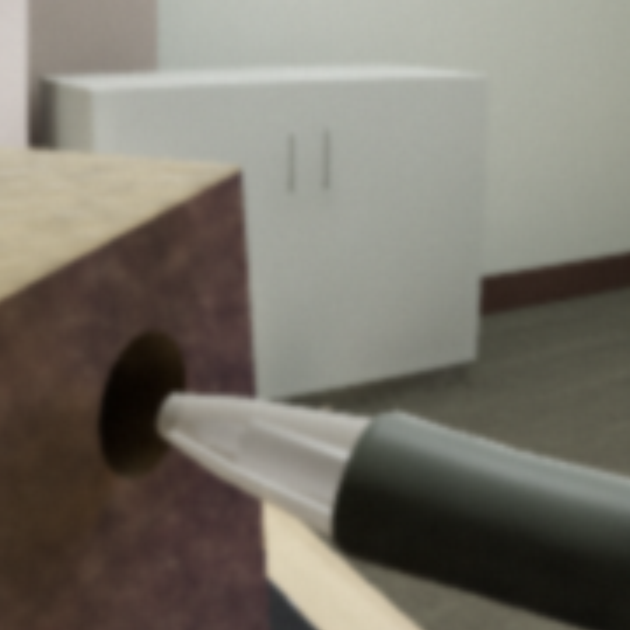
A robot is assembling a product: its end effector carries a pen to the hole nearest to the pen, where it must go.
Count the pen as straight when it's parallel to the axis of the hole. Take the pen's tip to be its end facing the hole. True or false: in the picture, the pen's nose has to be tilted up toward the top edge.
False
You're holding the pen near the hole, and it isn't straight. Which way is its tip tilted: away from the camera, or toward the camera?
toward
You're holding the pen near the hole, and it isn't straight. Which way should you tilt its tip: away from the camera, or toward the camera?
away
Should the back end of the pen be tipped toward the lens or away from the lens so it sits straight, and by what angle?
Toward the lens, 3.1°
